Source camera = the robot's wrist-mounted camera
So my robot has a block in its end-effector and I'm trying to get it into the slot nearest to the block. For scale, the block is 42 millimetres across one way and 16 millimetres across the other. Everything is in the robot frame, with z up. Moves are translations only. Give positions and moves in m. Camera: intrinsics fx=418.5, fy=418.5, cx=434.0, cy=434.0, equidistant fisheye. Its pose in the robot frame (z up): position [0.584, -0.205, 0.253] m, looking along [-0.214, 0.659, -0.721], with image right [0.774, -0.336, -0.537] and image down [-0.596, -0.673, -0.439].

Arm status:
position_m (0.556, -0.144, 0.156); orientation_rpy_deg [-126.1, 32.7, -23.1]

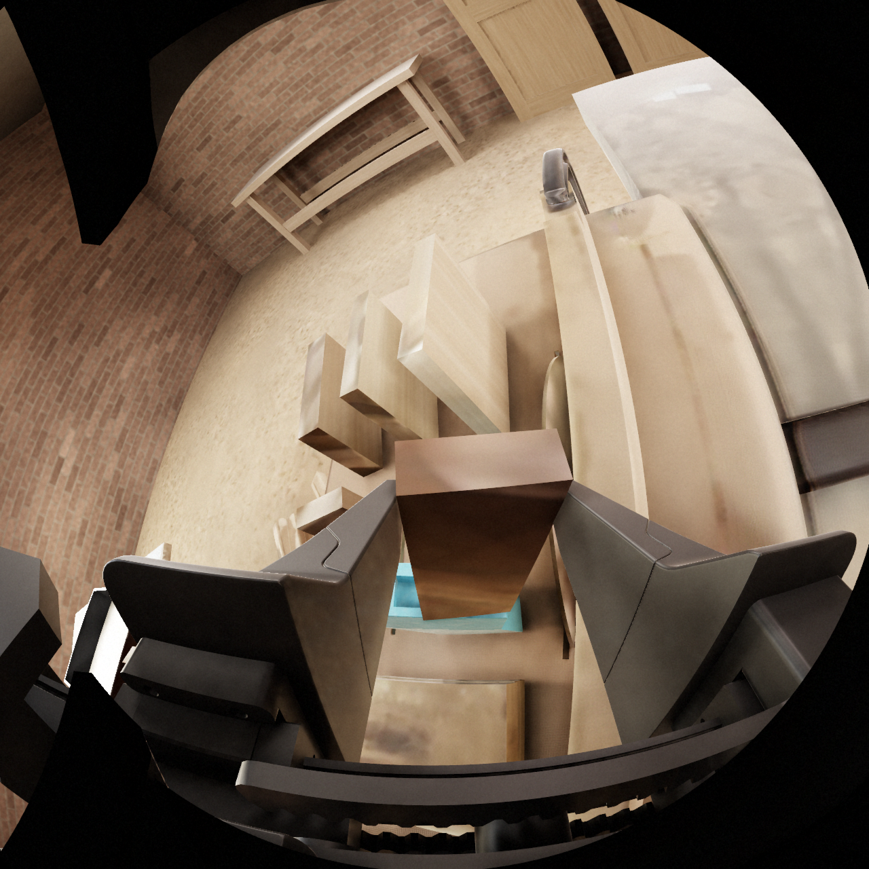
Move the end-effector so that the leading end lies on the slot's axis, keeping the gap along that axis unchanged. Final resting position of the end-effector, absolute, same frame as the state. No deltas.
(0.547, -0.133, 0.162)
